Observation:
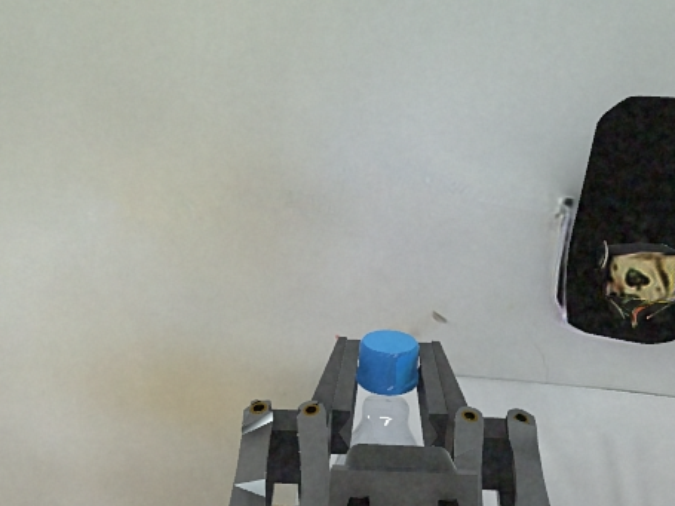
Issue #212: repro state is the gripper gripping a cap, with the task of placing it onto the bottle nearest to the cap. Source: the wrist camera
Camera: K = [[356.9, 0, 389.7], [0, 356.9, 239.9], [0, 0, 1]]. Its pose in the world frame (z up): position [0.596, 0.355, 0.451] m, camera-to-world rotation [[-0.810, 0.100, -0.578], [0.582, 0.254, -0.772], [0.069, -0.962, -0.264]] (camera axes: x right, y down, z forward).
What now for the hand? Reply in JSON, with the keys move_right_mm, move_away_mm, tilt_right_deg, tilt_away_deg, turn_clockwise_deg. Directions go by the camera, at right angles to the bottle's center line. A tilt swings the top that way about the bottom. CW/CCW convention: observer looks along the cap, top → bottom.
{"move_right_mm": 0.4, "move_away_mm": 3.0, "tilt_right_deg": 1, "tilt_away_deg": -7, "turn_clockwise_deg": 0}
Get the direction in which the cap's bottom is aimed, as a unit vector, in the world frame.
[0.06, 0.10, -0.99]
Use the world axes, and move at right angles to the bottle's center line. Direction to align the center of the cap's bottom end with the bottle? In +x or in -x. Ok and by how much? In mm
-x, 2.2 mm
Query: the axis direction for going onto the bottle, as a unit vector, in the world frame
[0.00, 0.00, -1.00]
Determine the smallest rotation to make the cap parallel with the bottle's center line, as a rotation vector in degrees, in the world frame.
[-6, 4, 0]
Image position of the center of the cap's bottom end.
[387, 378]
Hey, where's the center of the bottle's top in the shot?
[385, 407]
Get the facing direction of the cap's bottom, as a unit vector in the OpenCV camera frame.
[-0.06, 0.99, 0.15]
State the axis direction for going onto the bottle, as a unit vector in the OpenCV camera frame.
[-0.07, 0.96, 0.26]
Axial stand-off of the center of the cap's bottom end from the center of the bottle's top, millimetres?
20.9 mm
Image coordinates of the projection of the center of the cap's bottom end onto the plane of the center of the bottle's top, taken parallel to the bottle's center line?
[384, 411]
